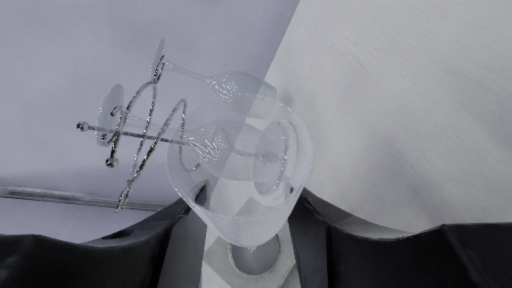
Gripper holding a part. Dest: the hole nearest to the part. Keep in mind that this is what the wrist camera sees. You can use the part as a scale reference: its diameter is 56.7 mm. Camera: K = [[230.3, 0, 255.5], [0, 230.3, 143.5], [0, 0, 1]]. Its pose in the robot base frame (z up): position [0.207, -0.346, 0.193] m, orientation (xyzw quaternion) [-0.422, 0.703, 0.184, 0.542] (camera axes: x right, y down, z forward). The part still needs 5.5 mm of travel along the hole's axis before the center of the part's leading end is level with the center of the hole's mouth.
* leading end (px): [253, 248]
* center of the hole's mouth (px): [254, 245]
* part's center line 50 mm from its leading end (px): [252, 237]
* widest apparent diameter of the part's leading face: 55 px
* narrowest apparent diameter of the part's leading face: 51 px
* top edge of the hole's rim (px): [254, 219]
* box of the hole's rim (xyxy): [228, 219, 280, 275]
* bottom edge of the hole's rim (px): [254, 275]
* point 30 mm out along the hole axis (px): [250, 238]
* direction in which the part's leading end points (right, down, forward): [0.02, 0.56, 0.83]
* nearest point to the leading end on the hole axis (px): [253, 244]

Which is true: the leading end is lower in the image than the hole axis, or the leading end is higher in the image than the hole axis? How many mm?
lower, 3.7 mm

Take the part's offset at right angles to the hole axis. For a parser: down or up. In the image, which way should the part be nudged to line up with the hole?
up

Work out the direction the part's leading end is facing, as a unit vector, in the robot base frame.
[0.06, 0.91, -0.41]

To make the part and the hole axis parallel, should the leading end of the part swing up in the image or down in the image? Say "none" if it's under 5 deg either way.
none

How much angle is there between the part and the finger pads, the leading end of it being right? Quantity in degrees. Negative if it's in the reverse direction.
2

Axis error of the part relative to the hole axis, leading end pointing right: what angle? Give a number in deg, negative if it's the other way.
-5

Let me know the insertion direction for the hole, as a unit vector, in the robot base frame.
[0.01, 0.87, -0.49]

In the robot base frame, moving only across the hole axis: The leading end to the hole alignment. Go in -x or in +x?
+x
